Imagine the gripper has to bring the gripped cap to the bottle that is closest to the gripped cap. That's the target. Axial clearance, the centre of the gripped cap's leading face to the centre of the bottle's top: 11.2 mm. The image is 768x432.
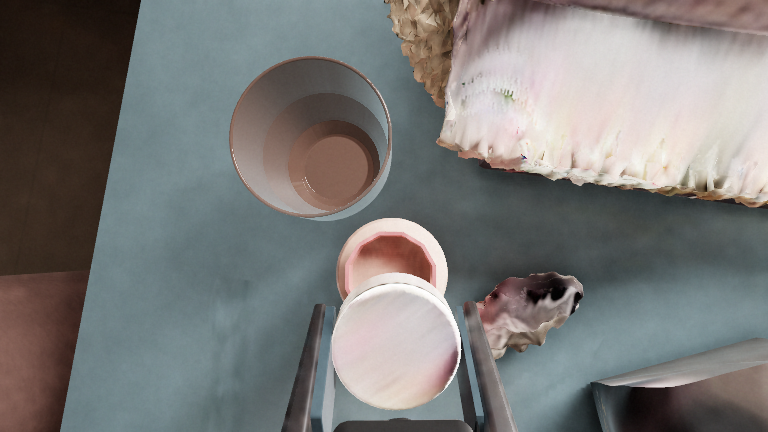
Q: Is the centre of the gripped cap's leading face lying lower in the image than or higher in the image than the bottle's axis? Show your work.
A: Leading end at (395, 328), bottle at (390, 276)
Gap along the axis ≈ 11.2 mm
Pushed straight on, it lands at (395, 323)
Its miss has a component of 46.9 px down in the image
Scale that way ≈ 2.69 px/mm
Offset = 46.9 / 2.69 = 17.4 mm
Final answer: Lower
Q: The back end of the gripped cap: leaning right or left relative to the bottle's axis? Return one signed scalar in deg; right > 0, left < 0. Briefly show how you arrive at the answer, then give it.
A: Leading end at (395, 328)
10 mm back along its center line: (395, 339)
If it were straight, that would be at (394, 333)
The difference has a component of 1.0 px right
At about 3.03 px/mm, that's 1.0 / 3.03 = 0.3 mm
Its back end leans asin(0.3 / 10) = 2° that way, so its leading end points left
Final answer: 2
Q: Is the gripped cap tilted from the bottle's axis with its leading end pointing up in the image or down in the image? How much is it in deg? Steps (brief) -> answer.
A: Leading end at (395, 328)
10 mm back along its center line: (395, 339)
If it were straight, that would be at (394, 333)
The difference has a component of 6.0 px down in the image
At about 3.07 px/mm, that's 6.0 / 3.07 = 2.0 mm
Its back end leans asin(2.0 / 10) = 12° that way, so its leading end points up in the image
Final answer: Up, 12°
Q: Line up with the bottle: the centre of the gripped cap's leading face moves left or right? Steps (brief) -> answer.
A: Leading end at (395, 328), bottle at (390, 276)
Gap along the axis ≈ 11.2 mm
Pushed straight on, it lands at (395, 323)
Its miss has a component of 4.6 px right
Scale that way ≈ 2.67 px/mm
Offset = 4.6 / 2.67 = 1.7 mm
Final answer: Left
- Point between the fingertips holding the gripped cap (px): (395, 327)
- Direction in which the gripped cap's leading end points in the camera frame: [0.00, -0.13, 0.99]
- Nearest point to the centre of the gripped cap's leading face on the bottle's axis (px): (390, 278)
